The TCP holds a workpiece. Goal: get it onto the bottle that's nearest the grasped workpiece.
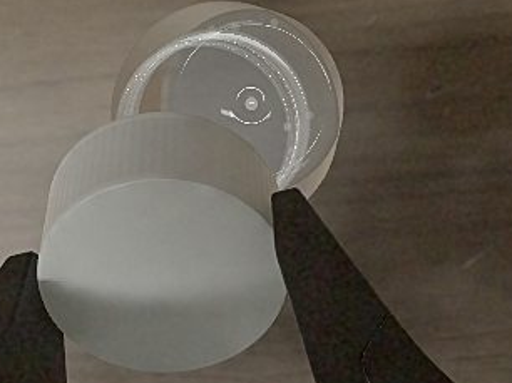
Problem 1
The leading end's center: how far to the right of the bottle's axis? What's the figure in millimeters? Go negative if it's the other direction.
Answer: -4
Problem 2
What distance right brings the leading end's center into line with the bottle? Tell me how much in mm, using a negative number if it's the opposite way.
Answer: 4
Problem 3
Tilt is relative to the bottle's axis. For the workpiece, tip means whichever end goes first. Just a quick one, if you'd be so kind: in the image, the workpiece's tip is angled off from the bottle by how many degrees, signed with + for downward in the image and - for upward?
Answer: -25°
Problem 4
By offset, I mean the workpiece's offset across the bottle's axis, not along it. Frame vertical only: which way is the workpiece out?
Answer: Toward the bottom
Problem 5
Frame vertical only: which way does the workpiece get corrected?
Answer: Toward the top
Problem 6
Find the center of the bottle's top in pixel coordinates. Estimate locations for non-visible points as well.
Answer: (203, 132)
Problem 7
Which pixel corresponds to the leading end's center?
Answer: (166, 213)
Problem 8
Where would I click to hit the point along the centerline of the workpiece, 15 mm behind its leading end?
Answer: (164, 271)
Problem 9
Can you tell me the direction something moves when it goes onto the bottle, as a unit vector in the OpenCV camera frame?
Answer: [0.09, -0.23, 0.97]
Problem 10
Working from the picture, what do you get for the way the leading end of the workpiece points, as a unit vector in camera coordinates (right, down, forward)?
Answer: [-0.07, -0.62, 0.78]
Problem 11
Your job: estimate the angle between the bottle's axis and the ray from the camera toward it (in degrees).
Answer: 10°
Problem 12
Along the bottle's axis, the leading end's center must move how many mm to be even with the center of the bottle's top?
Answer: Unclear when looking along the axis: about 4 to 22 mm. A side view would settle it.
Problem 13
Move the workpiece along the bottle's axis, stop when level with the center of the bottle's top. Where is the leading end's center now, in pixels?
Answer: (181, 199)
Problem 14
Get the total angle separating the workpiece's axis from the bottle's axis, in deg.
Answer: 27°
